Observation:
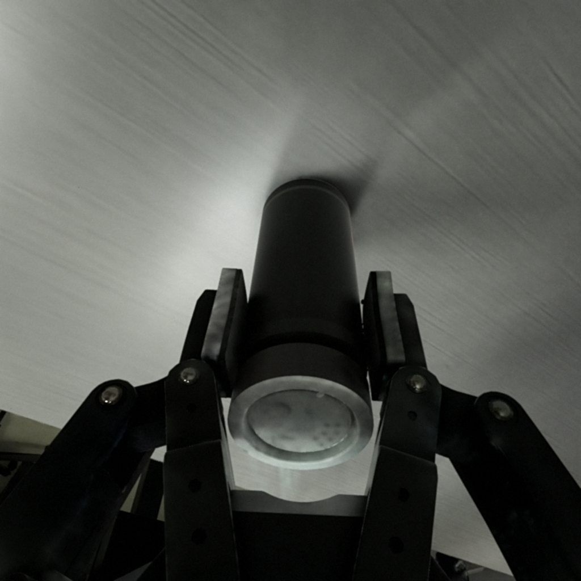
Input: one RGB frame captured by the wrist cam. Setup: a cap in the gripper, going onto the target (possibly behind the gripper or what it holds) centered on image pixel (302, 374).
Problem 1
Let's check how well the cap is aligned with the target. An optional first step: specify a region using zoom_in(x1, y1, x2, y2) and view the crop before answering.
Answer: zoom_in(230, 250, 500, 520)
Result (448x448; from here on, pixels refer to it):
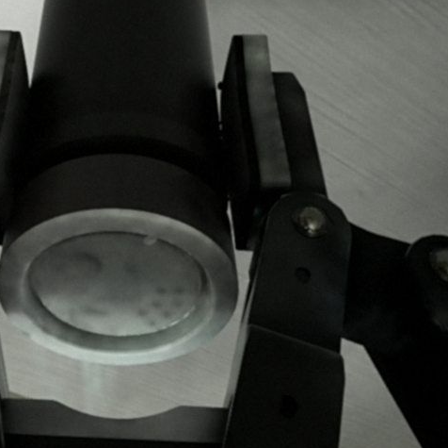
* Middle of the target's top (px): x=120, y=206
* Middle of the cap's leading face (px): x=118, y=236
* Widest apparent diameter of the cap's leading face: 223 px
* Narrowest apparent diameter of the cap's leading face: 150 px
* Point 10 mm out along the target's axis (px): x=119, y=252
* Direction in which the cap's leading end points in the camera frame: [0.05, -0.58, 0.81]
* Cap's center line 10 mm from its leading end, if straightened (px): x=117, y=286
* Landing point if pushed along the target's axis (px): x=119, y=206
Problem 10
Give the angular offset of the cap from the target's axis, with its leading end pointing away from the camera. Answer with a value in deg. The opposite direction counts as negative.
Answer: 7
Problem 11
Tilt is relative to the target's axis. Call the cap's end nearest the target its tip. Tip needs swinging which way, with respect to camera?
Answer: Toward the camera.
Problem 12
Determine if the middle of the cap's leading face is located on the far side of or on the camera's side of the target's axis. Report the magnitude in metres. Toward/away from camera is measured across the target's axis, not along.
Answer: 0.000 m
